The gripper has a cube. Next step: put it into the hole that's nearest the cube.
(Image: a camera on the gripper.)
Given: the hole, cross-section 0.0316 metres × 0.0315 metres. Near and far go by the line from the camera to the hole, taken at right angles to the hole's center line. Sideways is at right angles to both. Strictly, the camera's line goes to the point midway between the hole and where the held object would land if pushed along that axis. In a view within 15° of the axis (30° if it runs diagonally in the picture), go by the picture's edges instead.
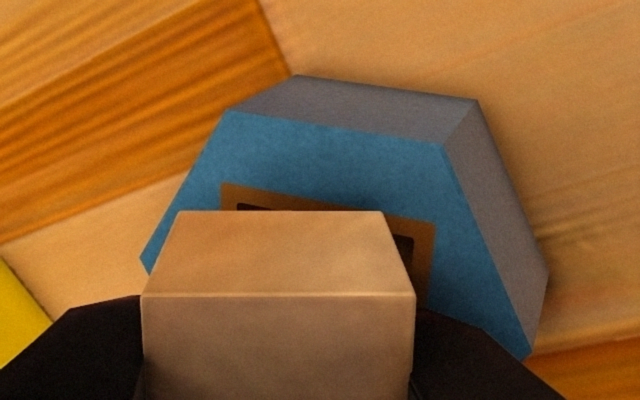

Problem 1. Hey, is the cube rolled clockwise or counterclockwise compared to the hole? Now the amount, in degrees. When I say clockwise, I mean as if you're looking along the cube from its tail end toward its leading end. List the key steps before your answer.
Across its leading end, its midline runs from (181, 303) to (378, 303)
Matched to the hole, that would run from (181, 299) to (378, 307)
So it's rolled about 3° counterclockwise
Final answer: counterclockwise, 3 degrees
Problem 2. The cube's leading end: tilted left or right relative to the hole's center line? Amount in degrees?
left, 16 degrees
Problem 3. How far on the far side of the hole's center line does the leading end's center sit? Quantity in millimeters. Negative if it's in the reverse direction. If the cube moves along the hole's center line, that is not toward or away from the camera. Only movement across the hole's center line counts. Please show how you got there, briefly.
Leading end at (280, 303), hole at (317, 302)
Gap along the axis ≈ 16.8 mm
Pushed straight in, it lands at (320, 257)
Its miss has a component of 36.8 px to the near side
Scale that way ≈ 4.85 px/mm
Offset = 36.8 / 4.85 = 7.6 mm
Final answer: -7.6
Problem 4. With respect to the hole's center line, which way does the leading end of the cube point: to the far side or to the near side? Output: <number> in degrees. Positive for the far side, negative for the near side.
18
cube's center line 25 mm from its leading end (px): (279, 393)
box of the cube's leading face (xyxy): [177, 209, 382, 391]
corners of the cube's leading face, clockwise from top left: (177, 209), (382, 209), (375, 389), (185, 391)
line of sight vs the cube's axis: 25 degrees
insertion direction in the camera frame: [0.36, -0.34, 0.87]
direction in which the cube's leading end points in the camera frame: [-0.04, -0.29, 0.96]
